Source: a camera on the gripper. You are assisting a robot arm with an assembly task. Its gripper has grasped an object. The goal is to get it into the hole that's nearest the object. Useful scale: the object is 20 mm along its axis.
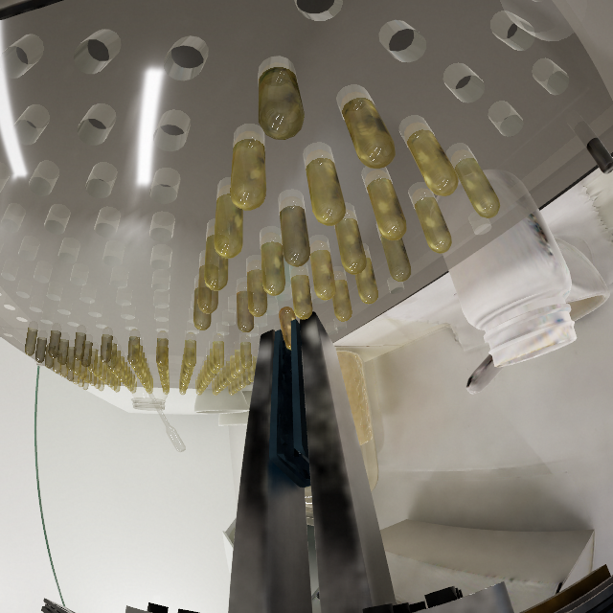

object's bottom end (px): (285, 308)
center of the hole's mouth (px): (283, 297)
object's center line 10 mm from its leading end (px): (289, 328)
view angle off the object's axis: 45.4 deg
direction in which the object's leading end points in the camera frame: [-0.21, -0.69, 0.69]
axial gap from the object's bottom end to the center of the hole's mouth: 4 mm
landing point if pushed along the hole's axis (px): (284, 299)
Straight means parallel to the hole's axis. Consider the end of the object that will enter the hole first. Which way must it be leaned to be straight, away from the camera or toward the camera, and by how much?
Toward the camera, 22.6°
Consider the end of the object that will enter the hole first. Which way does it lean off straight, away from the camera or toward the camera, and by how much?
Away from the camera, 22.6°
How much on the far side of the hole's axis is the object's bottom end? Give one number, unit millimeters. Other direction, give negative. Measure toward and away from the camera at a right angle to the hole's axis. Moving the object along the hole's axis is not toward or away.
+2
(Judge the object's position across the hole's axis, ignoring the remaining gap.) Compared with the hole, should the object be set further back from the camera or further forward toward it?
Further forward
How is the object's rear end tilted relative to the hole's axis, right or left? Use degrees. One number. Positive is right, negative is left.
+5.7
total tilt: 23.3 deg
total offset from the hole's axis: 2 mm
